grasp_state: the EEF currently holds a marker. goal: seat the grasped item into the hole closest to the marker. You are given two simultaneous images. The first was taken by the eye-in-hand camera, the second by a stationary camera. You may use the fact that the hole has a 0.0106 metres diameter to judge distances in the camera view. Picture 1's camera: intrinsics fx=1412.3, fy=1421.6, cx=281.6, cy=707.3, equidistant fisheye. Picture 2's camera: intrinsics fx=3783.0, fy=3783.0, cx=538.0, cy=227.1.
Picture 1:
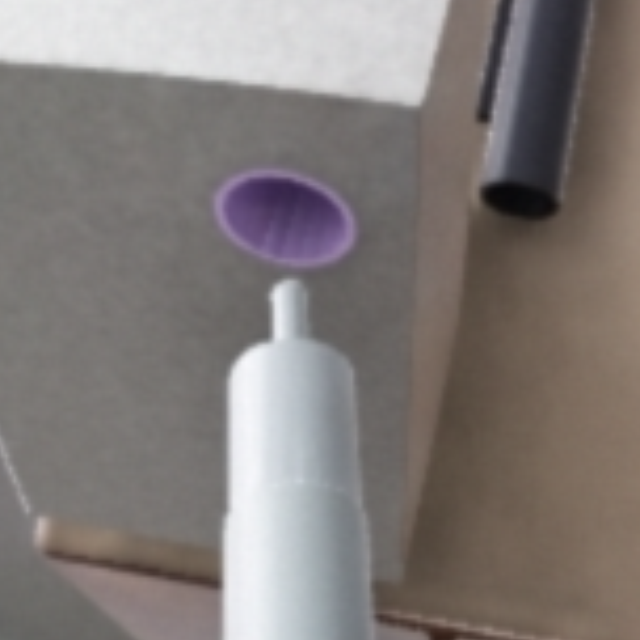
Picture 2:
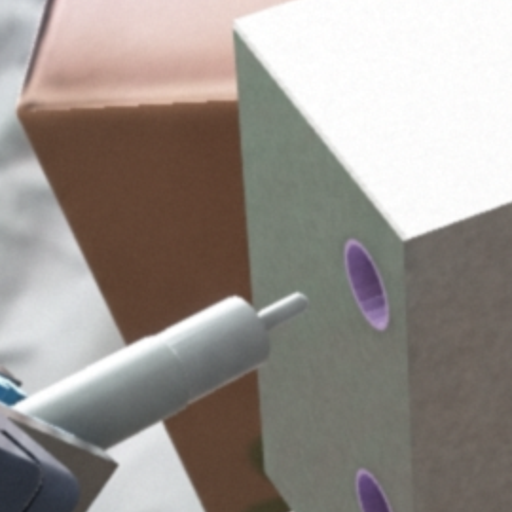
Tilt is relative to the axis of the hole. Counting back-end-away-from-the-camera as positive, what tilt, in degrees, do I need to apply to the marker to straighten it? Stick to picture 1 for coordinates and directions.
9 degrees
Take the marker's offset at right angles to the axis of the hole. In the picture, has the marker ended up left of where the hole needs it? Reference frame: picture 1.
No
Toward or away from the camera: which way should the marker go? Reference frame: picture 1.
Away from the camera
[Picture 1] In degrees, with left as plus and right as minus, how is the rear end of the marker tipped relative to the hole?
-13°
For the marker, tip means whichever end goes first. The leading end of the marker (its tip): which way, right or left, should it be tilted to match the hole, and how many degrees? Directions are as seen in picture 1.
Right, 13°
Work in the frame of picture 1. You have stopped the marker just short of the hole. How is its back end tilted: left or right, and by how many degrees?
Right, 13°
